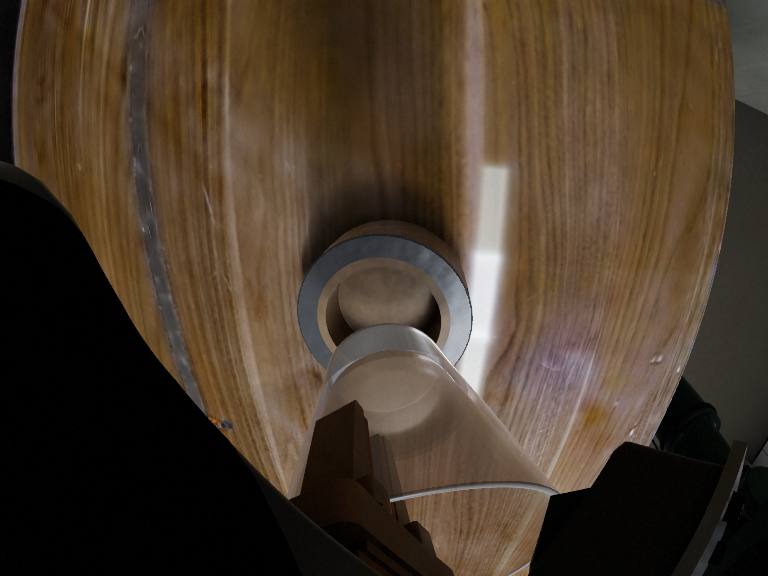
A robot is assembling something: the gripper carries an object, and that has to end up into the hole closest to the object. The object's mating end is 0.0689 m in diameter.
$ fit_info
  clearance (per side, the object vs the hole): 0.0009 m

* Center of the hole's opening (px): (382, 322)
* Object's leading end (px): (385, 371)
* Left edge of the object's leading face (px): (328, 364)
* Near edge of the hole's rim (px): (395, 268)
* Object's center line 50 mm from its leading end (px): (399, 443)
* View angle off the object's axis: 37°
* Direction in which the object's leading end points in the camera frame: [-0.11, -0.40, 0.91]
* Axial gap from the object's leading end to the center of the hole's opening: 40.0 mm
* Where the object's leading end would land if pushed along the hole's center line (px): (393, 334)
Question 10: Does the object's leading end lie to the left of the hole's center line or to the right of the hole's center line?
Right
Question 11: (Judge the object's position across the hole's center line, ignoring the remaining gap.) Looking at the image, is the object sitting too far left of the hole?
No
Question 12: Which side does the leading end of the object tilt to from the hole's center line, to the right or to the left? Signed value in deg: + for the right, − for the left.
-14
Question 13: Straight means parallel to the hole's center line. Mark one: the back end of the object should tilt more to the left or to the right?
left
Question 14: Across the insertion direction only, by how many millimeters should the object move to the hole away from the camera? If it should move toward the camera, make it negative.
-6.1 mm
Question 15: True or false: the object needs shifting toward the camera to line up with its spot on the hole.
True
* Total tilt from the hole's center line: 14°
